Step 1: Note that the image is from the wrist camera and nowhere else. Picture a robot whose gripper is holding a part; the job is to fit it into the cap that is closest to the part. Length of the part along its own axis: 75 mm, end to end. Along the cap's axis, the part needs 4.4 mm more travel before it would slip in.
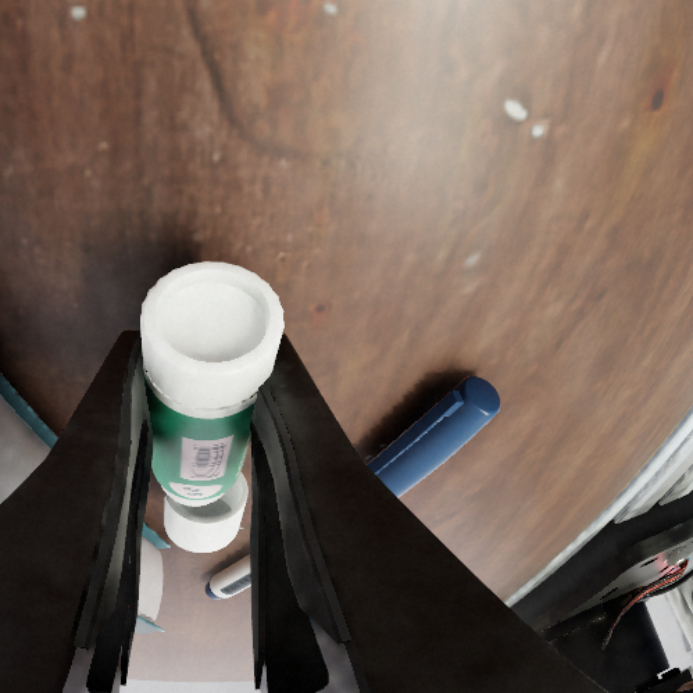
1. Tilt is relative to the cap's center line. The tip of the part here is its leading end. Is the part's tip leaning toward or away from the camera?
It's leaning away from the camera.
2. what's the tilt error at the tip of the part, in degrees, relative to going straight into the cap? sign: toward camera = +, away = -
-12°
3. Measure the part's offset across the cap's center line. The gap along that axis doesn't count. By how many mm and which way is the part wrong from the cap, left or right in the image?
3.0 mm left
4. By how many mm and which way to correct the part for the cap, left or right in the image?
3.0 mm right
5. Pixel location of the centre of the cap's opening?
(206, 488)
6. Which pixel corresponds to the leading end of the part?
(194, 478)
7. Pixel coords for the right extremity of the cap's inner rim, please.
(242, 491)
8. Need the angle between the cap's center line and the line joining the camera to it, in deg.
28 degrees
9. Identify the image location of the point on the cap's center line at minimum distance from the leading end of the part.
(207, 480)
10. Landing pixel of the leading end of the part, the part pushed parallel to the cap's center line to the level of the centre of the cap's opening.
(193, 486)
